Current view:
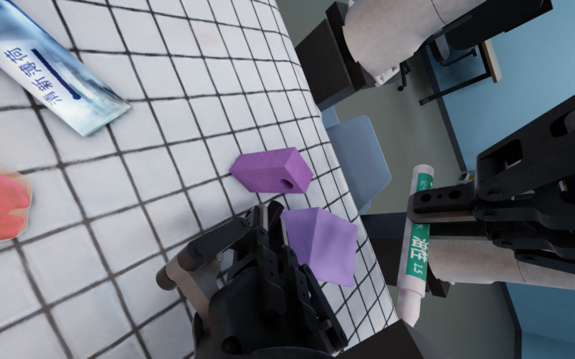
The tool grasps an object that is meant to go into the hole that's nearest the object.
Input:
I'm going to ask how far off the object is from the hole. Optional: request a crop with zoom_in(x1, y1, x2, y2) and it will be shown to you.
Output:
zoom_in(230, 150, 330, 250)
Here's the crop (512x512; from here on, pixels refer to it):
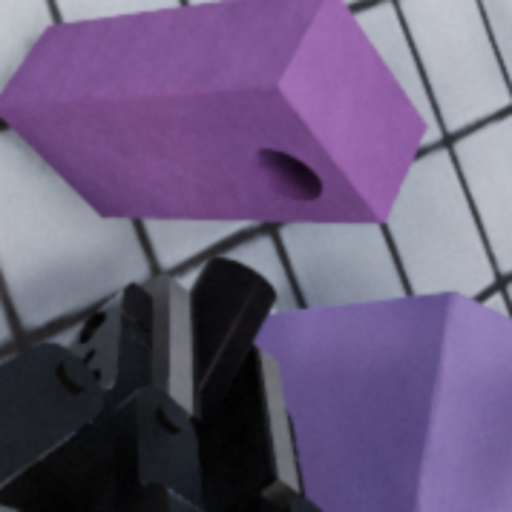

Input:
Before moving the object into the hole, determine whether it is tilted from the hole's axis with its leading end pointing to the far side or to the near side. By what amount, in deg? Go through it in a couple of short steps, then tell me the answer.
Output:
If it were straight, the object would be seen about 67° from end-on
It's seen about 67° from end-on
Its back end leans 67 - 67 = 0°
Final answer: 0°

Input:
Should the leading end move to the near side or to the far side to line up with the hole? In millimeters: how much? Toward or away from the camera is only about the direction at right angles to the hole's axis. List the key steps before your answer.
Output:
Leading end at (240, 279), hole at (283, 175)
Gap along the axis ≈ 21.3 mm
Pushed straight in, it lands at (286, 188)
Its miss has a component of 11.0 px to the far side
Scale that way ≈ 2.47 px/mm
Offset = 11.0 / 2.47 = 4.5 mm
Final answer: Near side, 4.5 mm
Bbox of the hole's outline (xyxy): [245, 148, 322, 200]
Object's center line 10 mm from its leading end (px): (216, 325)
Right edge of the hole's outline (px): (321, 194)
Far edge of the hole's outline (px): (274, 192)
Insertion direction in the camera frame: [0.39, -0.77, 0.50]
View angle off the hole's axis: 61°
